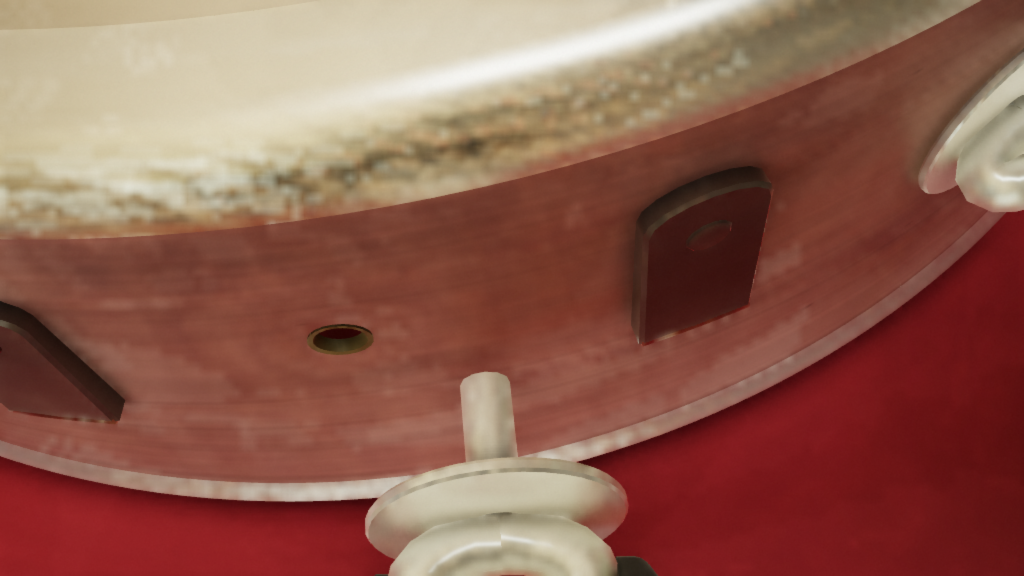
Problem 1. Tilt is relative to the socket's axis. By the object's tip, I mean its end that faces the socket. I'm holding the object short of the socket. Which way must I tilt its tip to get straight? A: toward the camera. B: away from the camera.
A

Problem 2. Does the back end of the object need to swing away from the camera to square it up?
Yes

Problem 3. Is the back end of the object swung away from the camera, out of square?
No

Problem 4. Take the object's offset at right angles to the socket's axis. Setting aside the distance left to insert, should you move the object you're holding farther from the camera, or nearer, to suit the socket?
Farther

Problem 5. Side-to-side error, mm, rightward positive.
16.4 mm

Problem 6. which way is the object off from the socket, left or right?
right
